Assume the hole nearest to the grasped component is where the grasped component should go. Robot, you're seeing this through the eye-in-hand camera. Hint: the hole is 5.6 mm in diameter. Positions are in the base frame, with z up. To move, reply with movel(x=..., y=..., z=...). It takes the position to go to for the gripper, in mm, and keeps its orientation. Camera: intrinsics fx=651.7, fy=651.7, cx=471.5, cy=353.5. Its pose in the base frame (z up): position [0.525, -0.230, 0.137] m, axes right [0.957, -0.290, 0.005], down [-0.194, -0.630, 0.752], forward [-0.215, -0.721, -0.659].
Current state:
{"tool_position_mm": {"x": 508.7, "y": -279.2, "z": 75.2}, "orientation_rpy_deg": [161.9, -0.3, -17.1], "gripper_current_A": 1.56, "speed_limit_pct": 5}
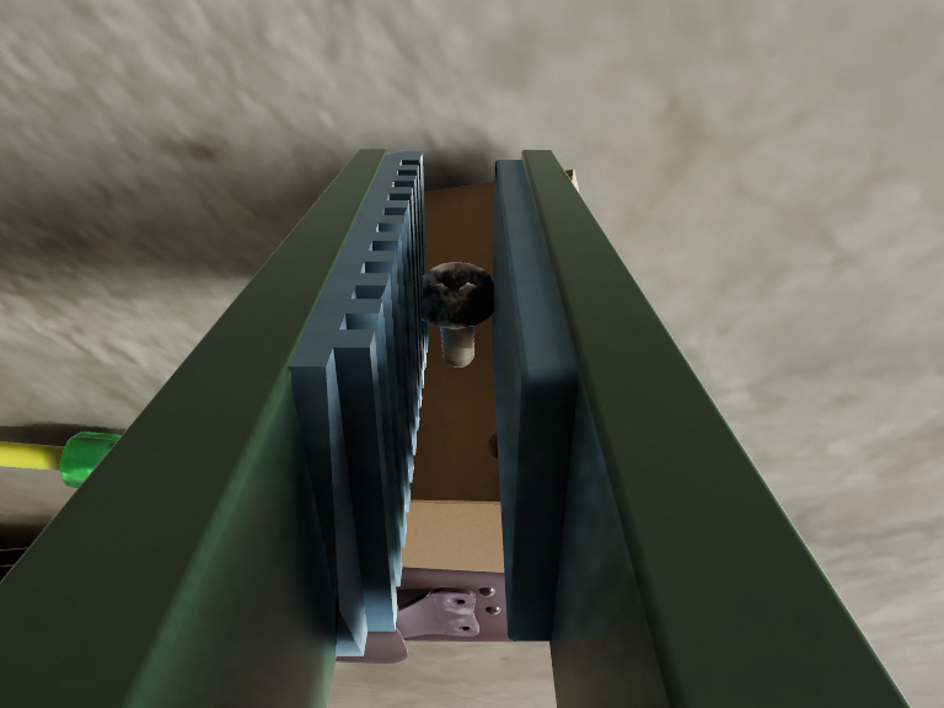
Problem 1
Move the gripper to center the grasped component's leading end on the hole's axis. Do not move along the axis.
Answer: movel(x=508.7, y=-279.2, z=73.6)
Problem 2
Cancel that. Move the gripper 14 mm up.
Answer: movel(x=508.7, y=-279.2, z=89.2)
